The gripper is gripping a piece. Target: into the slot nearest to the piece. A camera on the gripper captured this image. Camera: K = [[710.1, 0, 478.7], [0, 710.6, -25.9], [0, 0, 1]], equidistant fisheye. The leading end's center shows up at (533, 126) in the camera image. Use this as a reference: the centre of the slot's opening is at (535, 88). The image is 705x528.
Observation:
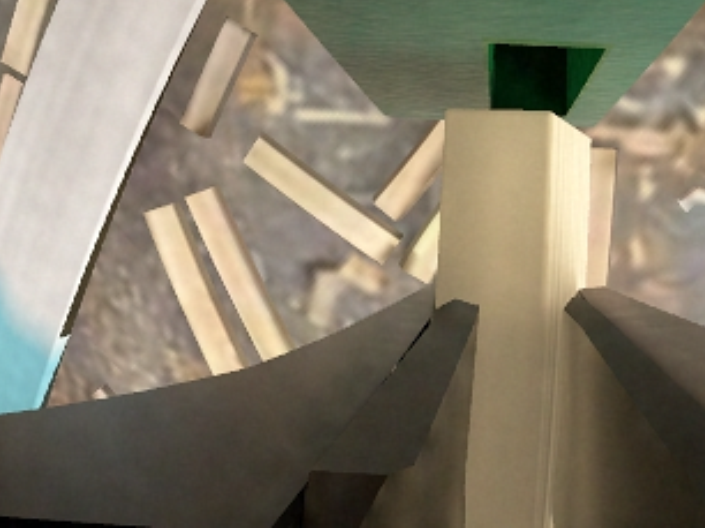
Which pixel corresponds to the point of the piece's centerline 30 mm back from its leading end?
(518, 438)
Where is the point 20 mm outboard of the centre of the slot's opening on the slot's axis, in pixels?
(524, 303)
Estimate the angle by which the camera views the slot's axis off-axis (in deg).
78°
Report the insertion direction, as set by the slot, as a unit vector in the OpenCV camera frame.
[0.06, -0.93, 0.35]
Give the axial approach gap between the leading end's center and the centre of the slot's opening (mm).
4 mm
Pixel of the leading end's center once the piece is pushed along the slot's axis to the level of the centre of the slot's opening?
(534, 87)
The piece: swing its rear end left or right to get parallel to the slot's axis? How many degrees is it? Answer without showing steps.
left, 1°
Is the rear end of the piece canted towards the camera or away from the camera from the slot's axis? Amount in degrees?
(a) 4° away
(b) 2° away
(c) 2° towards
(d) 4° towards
a
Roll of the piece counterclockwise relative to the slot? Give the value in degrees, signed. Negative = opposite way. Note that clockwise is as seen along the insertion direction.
13
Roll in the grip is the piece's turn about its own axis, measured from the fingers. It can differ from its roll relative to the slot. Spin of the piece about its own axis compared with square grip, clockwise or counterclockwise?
counterclockwise
